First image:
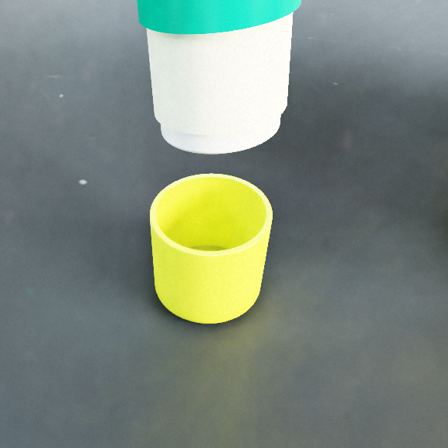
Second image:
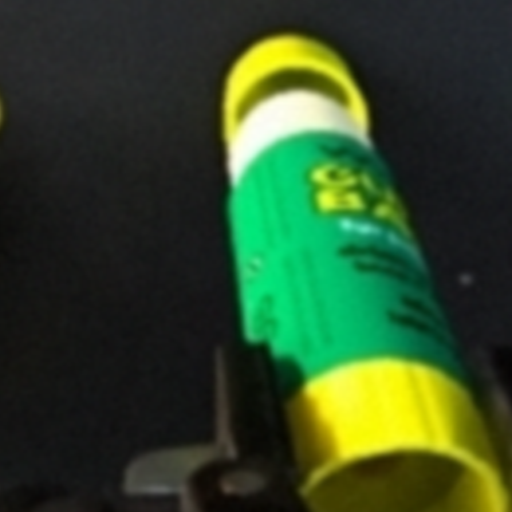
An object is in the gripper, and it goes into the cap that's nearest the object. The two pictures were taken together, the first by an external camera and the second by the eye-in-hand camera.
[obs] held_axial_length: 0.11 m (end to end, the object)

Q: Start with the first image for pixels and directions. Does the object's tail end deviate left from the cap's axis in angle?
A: Yes
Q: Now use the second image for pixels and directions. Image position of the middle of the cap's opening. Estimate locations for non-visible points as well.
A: [296, 128]
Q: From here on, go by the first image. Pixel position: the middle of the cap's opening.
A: [210, 211]
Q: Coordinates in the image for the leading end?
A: [219, 128]
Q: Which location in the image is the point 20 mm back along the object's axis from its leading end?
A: [218, 29]
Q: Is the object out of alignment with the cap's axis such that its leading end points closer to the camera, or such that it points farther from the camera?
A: Closer
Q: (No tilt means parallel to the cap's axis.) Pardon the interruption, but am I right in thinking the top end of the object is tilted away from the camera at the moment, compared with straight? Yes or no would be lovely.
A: Yes
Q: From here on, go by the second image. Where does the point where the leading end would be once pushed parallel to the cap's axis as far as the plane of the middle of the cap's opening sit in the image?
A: [291, 116]
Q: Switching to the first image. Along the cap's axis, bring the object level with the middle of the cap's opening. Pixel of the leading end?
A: [214, 219]
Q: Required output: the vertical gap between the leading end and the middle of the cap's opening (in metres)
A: 0.0263 m
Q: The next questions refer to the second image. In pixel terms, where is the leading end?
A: [298, 149]
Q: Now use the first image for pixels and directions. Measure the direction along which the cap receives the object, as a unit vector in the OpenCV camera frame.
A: [0.10, 0.63, 0.77]
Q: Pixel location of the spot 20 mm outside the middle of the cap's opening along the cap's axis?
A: [213, 145]
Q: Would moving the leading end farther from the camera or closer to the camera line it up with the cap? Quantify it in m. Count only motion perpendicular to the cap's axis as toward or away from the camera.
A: Farther, 0.0027 m
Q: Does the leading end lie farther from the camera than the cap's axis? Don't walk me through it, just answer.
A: No
